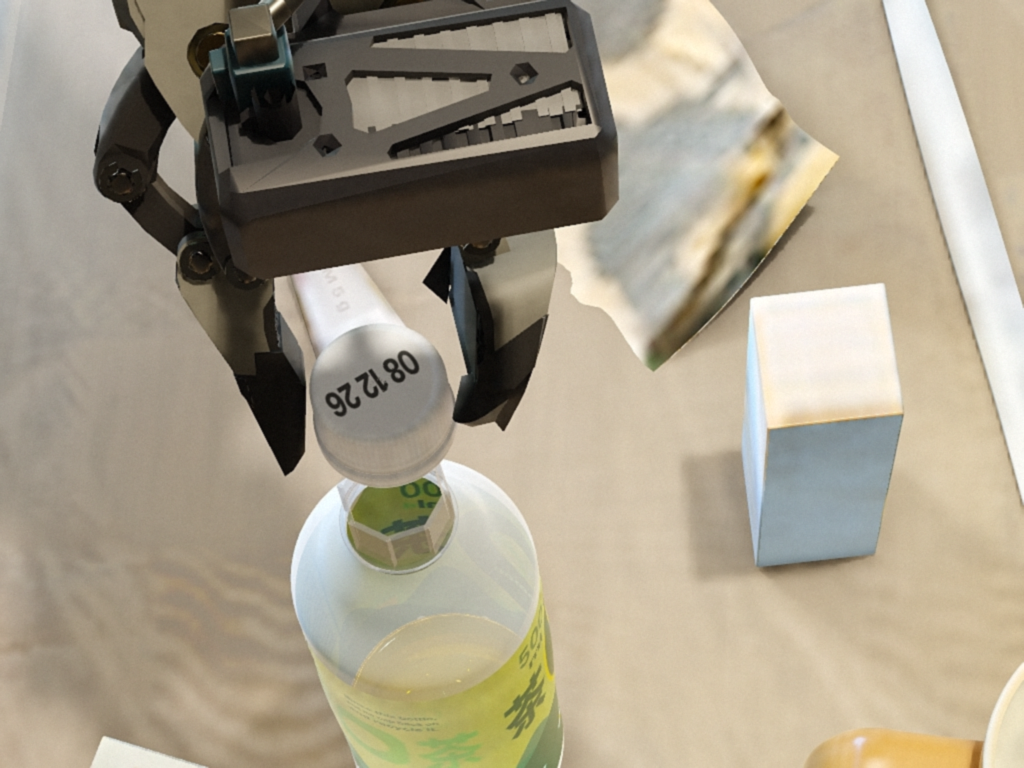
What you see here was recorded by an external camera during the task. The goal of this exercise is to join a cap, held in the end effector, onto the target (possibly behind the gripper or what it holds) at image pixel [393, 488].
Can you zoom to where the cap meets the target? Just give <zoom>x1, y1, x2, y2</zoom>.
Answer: <zoom>300, 320, 630, 650</zoom>
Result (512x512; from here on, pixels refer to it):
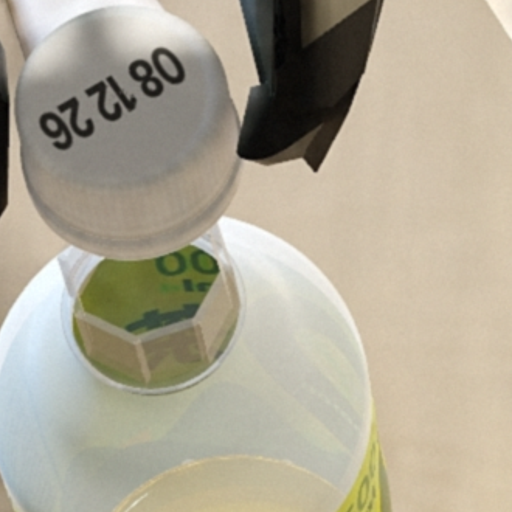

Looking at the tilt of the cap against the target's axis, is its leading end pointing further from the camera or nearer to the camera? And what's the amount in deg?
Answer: Nearer, 4°

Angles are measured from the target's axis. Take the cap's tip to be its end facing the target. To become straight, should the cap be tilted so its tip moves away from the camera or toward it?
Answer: It should be tilted so its tip moves away from the camera.

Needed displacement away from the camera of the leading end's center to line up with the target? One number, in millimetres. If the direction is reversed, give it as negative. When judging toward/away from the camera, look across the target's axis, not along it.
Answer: -2.3

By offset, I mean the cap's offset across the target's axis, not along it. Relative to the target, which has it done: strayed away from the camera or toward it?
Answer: away

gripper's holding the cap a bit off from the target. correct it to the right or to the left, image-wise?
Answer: to the left

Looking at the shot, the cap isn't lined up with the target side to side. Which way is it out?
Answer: Right

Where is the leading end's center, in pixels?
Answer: (135, 163)

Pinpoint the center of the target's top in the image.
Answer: (144, 261)

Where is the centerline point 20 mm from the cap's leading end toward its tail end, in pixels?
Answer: (120, 97)

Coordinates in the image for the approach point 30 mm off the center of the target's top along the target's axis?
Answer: (123, 182)

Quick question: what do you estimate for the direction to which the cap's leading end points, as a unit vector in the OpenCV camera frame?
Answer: [0.06, 0.48, 0.88]

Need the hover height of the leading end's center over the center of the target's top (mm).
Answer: 30.3 mm

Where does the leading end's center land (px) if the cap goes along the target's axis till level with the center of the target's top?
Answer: (156, 243)

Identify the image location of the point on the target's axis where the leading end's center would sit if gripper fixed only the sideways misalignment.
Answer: (122, 181)

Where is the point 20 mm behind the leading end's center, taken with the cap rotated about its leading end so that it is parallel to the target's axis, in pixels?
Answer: (119, 106)
